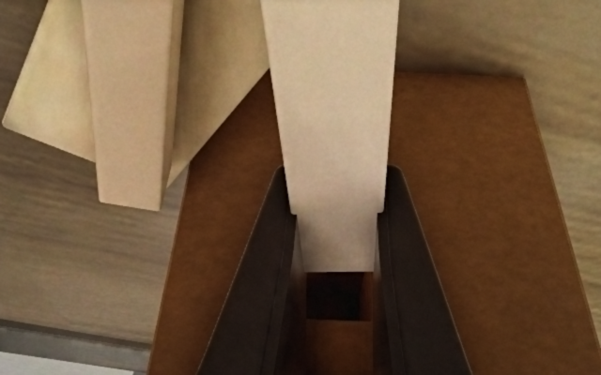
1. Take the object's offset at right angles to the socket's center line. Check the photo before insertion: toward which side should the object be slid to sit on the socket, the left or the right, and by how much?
The left, 1.0 mm
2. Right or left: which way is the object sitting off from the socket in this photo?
right
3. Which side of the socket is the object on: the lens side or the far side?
the lens side
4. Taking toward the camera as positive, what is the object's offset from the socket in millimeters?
1.7 mm
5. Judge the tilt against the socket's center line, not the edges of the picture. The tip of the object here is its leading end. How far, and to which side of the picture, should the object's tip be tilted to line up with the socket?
5.2° to the left
